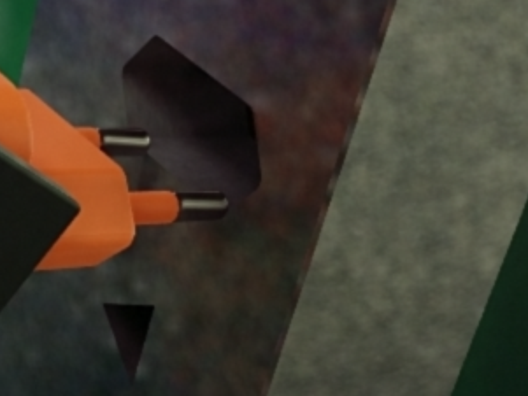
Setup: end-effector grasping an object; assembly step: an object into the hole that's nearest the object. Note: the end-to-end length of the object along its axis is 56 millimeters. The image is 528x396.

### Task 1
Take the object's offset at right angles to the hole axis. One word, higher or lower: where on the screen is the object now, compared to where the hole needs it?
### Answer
lower
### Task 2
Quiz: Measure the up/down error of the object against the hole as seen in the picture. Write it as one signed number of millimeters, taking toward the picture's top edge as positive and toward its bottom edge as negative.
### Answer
-7 mm
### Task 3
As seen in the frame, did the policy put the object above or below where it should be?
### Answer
Below
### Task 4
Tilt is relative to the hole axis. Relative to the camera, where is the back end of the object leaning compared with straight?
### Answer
Toward the camera
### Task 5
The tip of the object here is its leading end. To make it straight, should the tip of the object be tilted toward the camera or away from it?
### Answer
The tip should be tilted 5° toward the camera.
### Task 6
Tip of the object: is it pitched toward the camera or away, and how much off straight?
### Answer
Away, 5°
